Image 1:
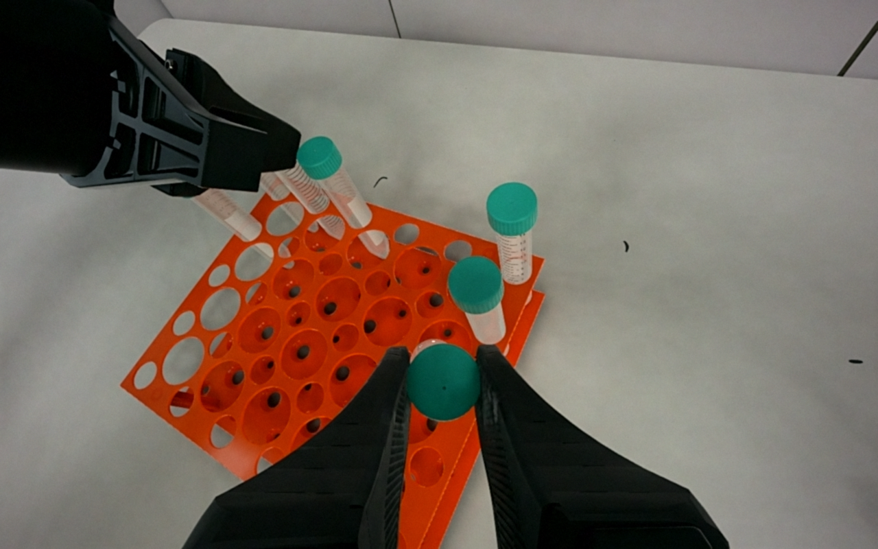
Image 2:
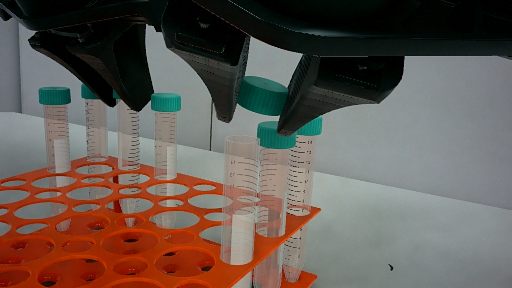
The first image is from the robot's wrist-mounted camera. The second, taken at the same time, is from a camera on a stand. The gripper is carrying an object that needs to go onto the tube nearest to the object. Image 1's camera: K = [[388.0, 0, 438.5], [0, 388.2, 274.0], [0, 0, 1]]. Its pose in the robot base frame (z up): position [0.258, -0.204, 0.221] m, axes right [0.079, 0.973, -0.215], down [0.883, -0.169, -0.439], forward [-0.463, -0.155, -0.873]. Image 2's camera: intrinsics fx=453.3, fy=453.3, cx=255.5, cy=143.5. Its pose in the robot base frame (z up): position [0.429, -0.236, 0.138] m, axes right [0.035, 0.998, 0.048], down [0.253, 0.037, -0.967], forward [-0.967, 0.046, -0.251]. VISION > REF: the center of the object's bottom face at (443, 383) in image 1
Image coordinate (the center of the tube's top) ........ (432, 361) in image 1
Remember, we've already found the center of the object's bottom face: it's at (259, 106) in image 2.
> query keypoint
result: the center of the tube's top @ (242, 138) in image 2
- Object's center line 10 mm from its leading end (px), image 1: (443, 380)
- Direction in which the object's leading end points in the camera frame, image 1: [-0.01, 0.35, 0.94]
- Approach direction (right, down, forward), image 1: [0.21, 0.44, 0.87]
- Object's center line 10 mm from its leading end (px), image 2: (265, 84)
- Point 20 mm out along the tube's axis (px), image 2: (244, 96)
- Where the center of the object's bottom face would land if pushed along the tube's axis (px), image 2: (257, 145)
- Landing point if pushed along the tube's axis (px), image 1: (453, 393)

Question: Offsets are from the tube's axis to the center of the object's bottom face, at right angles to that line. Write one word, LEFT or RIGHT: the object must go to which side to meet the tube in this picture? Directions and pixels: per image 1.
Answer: LEFT

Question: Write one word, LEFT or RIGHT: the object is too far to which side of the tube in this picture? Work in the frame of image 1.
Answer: RIGHT

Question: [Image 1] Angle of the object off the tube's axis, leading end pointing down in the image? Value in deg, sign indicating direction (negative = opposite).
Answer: -6

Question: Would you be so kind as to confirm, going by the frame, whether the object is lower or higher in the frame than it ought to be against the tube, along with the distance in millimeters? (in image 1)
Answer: Lower, 11.5 mm

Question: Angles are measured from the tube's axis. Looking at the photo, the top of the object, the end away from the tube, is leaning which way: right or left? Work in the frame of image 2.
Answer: right
